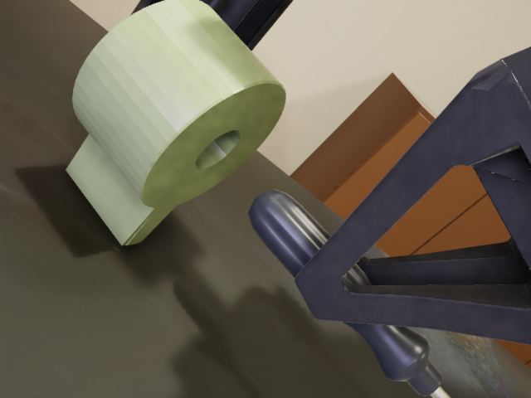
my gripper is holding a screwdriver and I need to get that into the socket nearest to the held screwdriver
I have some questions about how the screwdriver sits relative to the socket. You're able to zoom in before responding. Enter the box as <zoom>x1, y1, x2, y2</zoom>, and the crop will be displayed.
<zoom>170, 100, 340, 270</zoom>
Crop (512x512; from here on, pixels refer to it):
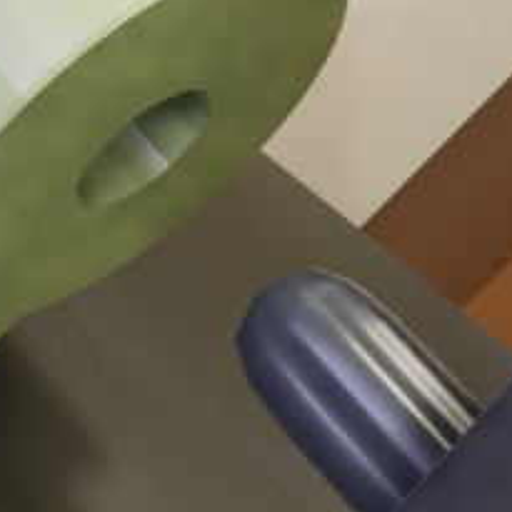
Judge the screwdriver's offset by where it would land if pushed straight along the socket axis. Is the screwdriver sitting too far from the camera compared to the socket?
Yes
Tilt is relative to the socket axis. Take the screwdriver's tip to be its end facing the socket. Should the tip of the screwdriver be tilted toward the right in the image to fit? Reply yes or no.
yes
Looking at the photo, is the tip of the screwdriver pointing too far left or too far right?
It's pointing too far left.
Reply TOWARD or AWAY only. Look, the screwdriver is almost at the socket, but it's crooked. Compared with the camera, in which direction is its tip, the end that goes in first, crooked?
TOWARD
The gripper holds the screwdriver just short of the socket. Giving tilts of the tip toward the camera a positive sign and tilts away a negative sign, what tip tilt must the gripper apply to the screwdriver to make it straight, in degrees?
-4.4°
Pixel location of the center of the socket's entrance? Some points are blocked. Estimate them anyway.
(144, 150)
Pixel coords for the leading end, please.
(263, 292)
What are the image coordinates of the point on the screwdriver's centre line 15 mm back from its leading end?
(355, 393)
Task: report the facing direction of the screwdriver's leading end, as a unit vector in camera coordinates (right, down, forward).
[-0.67, -0.73, 0.13]
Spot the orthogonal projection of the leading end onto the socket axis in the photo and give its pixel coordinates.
(257, 283)
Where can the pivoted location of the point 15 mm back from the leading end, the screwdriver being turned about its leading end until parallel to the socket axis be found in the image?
(350, 396)
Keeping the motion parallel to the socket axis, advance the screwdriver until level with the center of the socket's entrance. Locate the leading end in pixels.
(154, 163)
